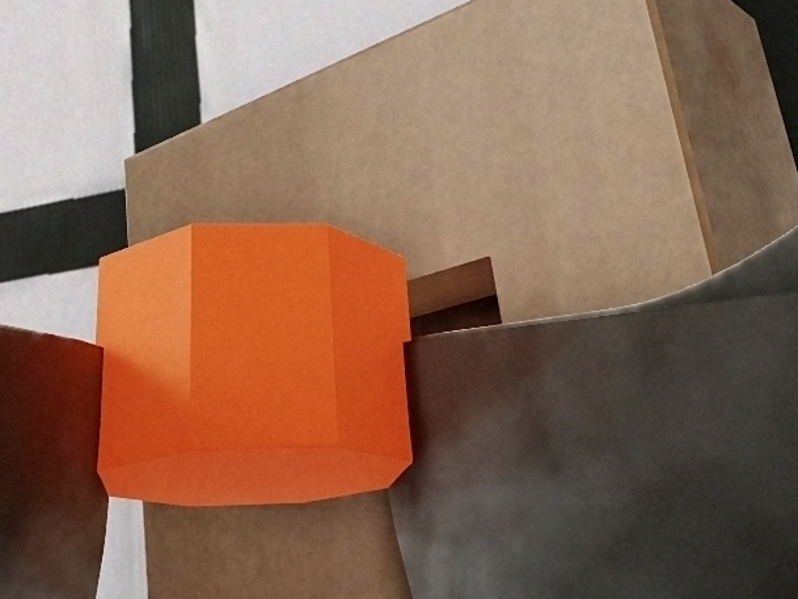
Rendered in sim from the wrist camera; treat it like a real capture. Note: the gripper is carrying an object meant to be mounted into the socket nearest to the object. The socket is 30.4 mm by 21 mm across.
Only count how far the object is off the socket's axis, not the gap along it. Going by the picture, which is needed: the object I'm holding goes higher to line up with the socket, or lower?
higher

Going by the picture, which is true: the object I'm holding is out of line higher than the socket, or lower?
lower

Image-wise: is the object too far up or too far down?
Too far down

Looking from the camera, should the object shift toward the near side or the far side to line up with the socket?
Far side

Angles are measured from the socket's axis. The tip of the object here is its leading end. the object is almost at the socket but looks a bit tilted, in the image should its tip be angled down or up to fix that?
its tip should be angled up.

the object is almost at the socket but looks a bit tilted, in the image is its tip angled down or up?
its tip is angled down.
